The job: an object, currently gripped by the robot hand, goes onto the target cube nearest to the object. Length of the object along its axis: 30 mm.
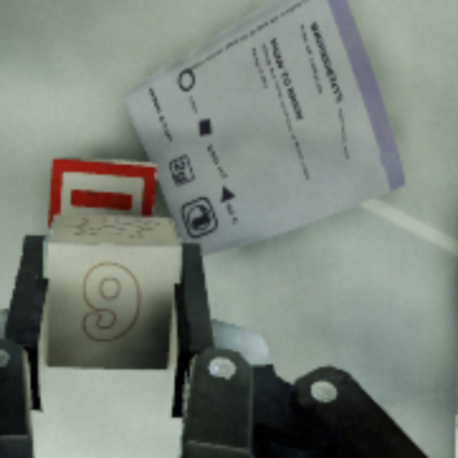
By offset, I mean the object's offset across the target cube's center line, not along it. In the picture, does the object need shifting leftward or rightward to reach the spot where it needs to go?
It needs shifting leftward.
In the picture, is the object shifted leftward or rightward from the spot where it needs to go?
It's shifted rightward.
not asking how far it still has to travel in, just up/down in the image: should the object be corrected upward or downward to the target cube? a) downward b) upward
b
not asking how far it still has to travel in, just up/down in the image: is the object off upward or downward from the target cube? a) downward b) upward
a
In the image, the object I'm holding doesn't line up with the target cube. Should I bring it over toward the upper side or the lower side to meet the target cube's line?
upper
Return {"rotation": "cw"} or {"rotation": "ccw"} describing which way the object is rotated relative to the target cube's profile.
{"rotation": "ccw"}
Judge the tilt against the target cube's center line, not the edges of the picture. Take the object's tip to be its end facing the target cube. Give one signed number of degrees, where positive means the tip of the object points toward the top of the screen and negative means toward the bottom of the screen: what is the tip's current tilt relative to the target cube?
5
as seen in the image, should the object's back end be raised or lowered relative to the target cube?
it should be raised.
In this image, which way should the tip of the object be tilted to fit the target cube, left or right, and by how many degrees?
Right, 4 degrees
